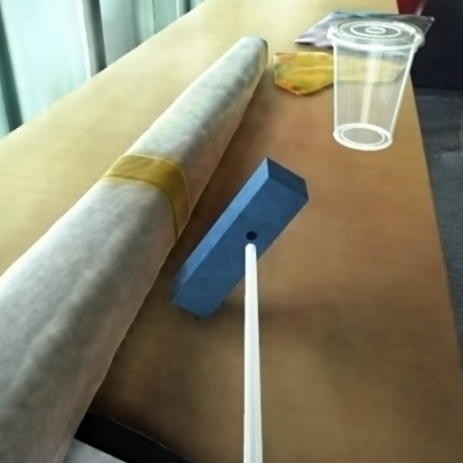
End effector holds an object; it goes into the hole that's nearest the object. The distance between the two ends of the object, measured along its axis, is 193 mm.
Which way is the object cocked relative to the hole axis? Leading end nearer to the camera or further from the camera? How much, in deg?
Further, 8°
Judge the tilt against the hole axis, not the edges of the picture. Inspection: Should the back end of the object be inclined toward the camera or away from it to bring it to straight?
The back end should be inclined 8° away from the camera.
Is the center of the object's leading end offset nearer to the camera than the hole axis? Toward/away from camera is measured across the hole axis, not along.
Yes
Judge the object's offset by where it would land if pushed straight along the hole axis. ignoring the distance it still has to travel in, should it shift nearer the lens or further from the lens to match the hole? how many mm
further from the lens, 2.3 mm
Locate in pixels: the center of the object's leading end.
(250, 248)
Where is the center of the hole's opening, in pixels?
(251, 235)
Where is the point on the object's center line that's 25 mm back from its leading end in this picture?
(251, 272)
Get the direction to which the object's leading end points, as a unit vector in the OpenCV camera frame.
[0.03, -0.29, 0.96]
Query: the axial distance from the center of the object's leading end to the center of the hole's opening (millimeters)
14.6 mm
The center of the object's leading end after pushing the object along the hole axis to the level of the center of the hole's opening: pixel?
(250, 232)
